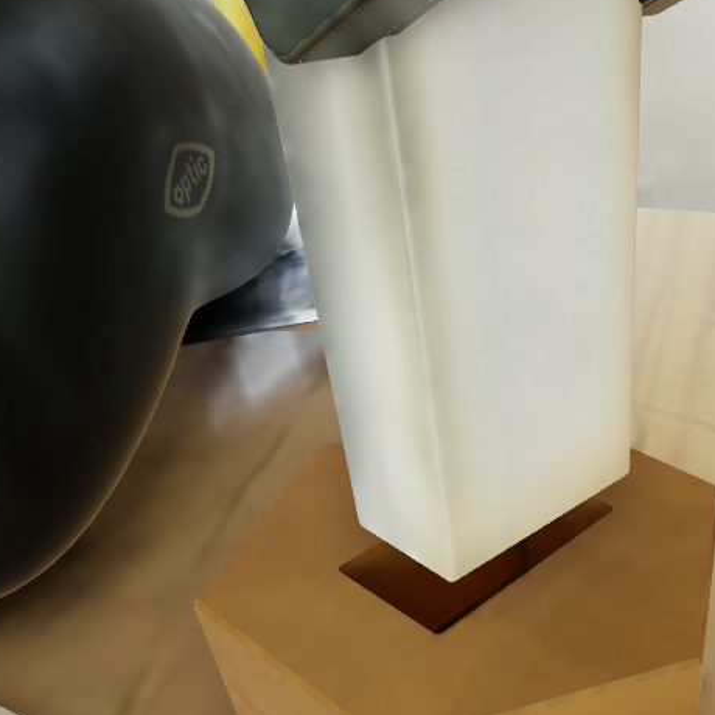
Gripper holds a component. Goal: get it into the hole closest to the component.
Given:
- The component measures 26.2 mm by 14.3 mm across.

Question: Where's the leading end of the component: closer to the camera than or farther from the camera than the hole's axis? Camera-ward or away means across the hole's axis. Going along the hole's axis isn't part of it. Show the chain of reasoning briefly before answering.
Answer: Bottom at (501, 499), hole at (482, 537)
Gap along the axis ≈ 7.4 mm
Pushed straight in, it lands at (506, 552)
Its miss has a component of 18.1 px closer to the camera
Scale that way ≈ 5.48 px/mm
Offset = 18.1 / 5.48 = 3.3 mm
Final answer: Closer
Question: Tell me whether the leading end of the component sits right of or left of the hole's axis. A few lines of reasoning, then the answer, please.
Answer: Bottom at (501, 499), hole at (482, 537)
Gap along the axis ≈ 7.4 mm
Pushed straight in, it lands at (506, 552)
Its miss has a component of 22.1 px right
Scale that way ≈ 8.97 px/mm
Offset = 22.1 / 8.97 = 2.5 mm
Final answer: Right
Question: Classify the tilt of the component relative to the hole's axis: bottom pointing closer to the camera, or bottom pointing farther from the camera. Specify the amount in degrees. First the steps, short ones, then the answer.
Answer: If it were straight, the component would be seen about 55° from end-on
It's seen about 56° from end-on
Its rear end leans 56 - 55 = 1° farther from the camera, so its bottom points closer to the camera
Final answer: Closer, 1 deg
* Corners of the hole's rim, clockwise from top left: (335, 568), (517, 460), (615, 508), (438, 636)
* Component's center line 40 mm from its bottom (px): (468, 78)
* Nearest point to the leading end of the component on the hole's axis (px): (477, 483)
